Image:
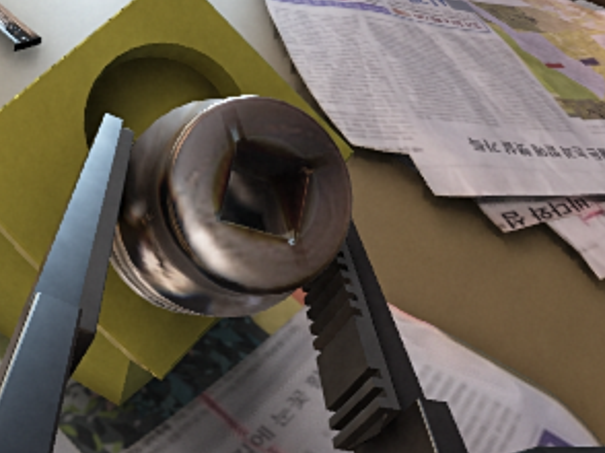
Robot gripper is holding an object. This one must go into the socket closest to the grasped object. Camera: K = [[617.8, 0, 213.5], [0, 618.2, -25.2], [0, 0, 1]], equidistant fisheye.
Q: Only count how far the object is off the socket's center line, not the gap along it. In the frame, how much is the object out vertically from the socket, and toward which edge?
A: 22.6 mm, toward the bottom edge

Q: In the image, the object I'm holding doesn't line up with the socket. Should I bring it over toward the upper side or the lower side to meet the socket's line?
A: upper

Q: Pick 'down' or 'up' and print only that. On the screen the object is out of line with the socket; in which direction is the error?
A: down

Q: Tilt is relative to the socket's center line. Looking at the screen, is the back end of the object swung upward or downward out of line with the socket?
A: upward

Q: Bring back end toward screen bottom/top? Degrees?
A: Toward screen bottom, 2°

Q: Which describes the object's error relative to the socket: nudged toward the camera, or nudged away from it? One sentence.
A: It's nudged toward the camera.

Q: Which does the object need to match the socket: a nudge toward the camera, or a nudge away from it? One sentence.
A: It needs a nudge away from the camera.
